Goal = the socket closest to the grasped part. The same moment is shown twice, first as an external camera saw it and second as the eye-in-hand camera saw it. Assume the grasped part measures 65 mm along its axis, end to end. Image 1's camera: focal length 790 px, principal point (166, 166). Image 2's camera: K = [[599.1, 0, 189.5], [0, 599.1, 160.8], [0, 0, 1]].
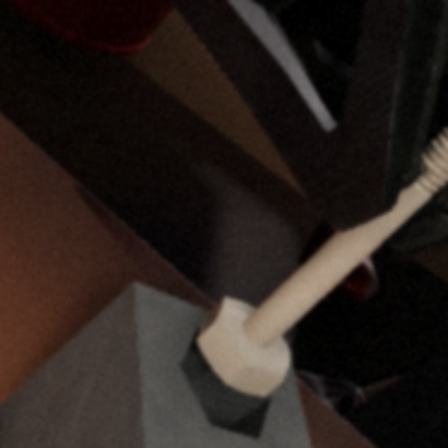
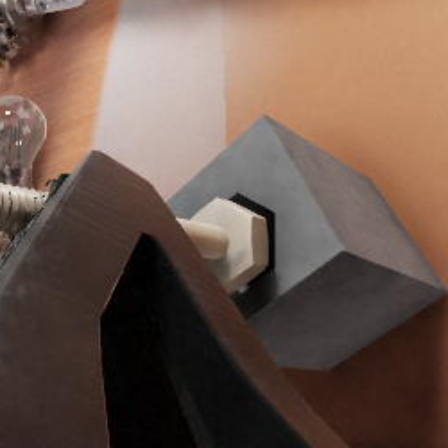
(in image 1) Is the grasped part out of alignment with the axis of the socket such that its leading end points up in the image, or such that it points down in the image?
Down

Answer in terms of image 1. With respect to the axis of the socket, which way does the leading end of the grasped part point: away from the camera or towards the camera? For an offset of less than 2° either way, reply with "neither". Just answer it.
Towards

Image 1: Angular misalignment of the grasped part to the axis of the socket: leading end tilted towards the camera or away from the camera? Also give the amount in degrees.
4.6° towards
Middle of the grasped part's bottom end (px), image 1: (232, 357)
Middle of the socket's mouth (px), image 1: (227, 382)
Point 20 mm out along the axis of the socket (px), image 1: (308, 322)
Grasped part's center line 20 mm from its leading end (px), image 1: (310, 283)
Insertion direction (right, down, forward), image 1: [-0.60, 0.61, 0.51]
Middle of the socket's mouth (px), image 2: (236, 243)
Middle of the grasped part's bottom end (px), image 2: (235, 246)
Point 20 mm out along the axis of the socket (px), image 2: (167, 221)
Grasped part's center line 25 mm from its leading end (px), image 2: (148, 231)
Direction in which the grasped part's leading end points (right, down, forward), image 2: [0.61, 0.20, 0.77]
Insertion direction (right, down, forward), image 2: [0.65, 0.29, 0.70]
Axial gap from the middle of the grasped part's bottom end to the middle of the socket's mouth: 3.7 mm
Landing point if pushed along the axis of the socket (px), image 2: (246, 249)
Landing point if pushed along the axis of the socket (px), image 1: (218, 367)
